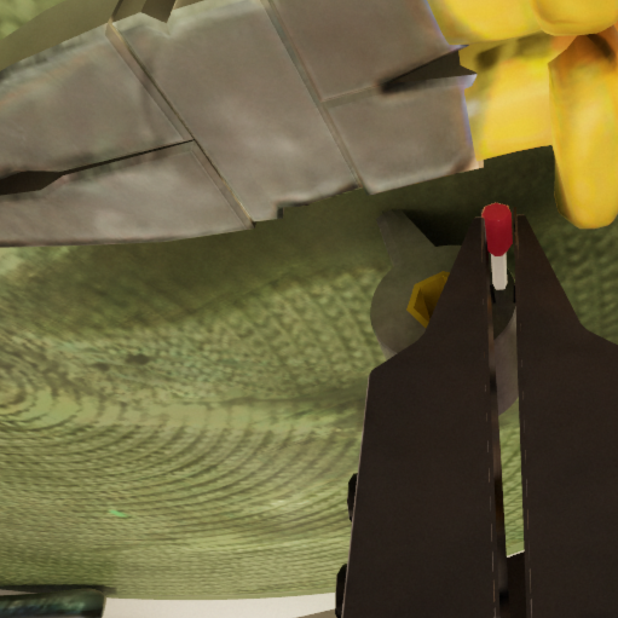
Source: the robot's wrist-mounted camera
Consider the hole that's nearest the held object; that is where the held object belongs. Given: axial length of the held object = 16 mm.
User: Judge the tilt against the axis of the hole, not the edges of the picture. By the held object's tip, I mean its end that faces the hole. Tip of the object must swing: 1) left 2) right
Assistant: 2
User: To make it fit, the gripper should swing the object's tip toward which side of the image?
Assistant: Right
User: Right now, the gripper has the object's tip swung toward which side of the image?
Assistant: Left
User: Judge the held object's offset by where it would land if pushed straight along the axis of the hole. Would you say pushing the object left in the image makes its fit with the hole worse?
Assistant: No
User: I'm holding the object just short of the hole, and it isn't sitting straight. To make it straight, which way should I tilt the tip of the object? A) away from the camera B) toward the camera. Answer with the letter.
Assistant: A
